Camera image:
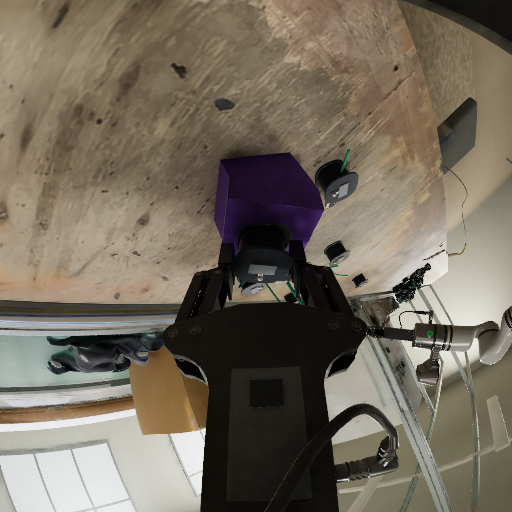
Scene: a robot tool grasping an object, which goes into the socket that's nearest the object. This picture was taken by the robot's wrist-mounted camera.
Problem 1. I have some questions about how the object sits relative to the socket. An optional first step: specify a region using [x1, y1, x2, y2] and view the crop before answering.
[200, 180, 350, 330]
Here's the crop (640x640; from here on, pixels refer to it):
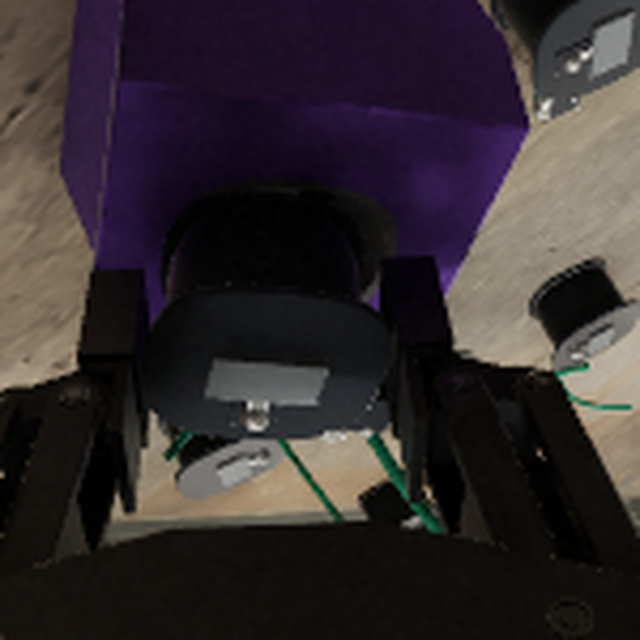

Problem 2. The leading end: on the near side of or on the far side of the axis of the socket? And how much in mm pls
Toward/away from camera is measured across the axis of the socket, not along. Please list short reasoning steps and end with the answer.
Leading end at (261, 261), socket at (281, 258)
Gap along the axis ≈ 2.1 mm
Pushed straight in, it lands at (261, 251)
Its miss has a component of 8.0 px to the near side
Scale that way ≈ 4.01 px/mm
Offset = 8.0 / 4.01 = 2.0 mm
So: Near side, 2.0 mm

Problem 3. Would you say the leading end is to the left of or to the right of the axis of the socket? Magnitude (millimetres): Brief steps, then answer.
Leading end at (261, 261), socket at (281, 258)
Gap along the axis ≈ 2.1 mm
Pushed straight in, it lands at (261, 251)
Its miss has a component of 20.1 px left
Scale that way ≈ 6.38 px/mm
Offset = 20.1 / 6.38 = 3.2 mm
So: Left, 3.2 mm
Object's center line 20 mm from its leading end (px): (265, 365)
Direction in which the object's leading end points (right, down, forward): [-0.01, -0.78, 0.63]
